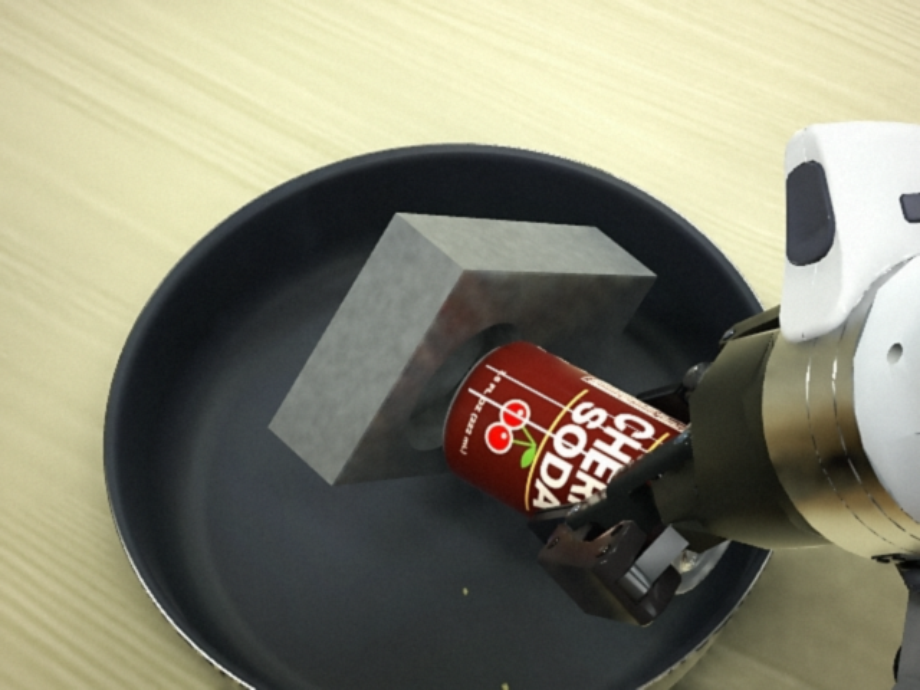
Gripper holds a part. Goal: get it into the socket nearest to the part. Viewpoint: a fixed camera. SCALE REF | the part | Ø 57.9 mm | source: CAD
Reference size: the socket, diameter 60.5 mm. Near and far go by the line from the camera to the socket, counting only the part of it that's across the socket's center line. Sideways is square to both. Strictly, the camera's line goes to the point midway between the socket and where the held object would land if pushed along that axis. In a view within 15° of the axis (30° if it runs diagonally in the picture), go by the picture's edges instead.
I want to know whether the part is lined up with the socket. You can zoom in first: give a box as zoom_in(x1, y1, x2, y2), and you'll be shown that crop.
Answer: zoom_in(380, 200, 750, 570)
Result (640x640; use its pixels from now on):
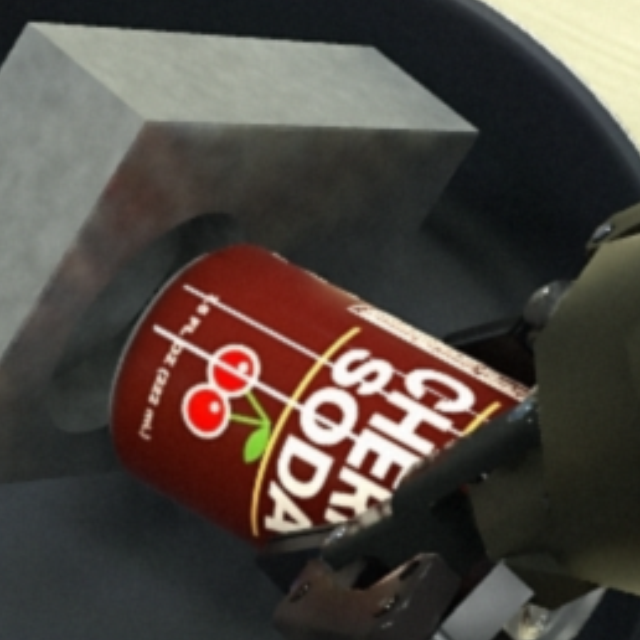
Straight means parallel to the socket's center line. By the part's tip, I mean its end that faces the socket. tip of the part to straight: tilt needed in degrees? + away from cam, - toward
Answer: -5°
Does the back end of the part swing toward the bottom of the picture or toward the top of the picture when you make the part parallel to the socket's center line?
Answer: Down
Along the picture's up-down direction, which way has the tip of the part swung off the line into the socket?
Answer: Downward
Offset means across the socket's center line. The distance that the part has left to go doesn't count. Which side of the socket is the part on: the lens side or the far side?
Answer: the far side
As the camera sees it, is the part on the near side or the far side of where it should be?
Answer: the far side
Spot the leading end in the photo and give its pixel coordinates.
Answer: (179, 353)
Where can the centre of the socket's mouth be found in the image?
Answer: (148, 323)
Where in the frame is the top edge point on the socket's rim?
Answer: (238, 219)
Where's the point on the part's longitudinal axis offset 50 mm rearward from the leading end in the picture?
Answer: (361, 453)
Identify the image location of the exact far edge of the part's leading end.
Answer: (220, 386)
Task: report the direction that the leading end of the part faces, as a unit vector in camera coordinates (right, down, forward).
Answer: [-0.77, -0.42, 0.48]
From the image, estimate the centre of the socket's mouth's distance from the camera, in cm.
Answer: 86.6 cm
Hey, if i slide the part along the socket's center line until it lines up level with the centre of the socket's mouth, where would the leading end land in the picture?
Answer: (150, 328)
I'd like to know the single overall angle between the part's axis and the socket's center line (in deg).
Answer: 12°
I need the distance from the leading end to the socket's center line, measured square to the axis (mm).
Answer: 2.6 mm
